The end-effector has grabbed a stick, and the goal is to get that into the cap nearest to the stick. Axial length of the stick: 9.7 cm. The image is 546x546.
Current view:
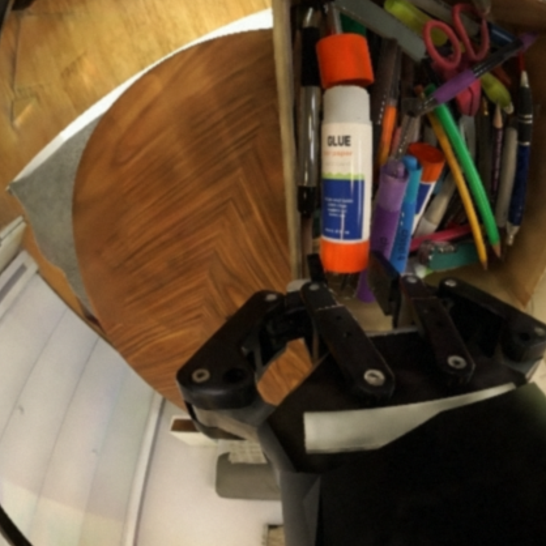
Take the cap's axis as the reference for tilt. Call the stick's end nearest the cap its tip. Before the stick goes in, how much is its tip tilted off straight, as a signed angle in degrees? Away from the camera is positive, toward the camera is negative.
+5°

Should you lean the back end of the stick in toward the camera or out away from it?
away

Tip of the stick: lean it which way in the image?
Left

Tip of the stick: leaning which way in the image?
Right

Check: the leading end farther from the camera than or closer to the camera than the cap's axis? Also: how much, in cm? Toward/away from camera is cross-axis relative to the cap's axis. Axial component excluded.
Can't tell exactly from this view: somewhere between 0.80 cm closer and 0.70 cm farther. A closer look or another angle would help.
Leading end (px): (345, 90)
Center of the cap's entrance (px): (348, 84)
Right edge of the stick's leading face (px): (366, 90)
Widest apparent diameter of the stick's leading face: 42 px
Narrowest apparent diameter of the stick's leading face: 11 px
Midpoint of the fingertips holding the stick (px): (342, 267)
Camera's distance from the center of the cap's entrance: 16.1 cm
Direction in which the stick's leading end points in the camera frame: [-0.03, -0.96, -0.27]
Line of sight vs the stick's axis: 74 deg
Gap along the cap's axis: 0.31 cm
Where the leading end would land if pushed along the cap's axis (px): (344, 85)
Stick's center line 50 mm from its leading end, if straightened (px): (358, 181)
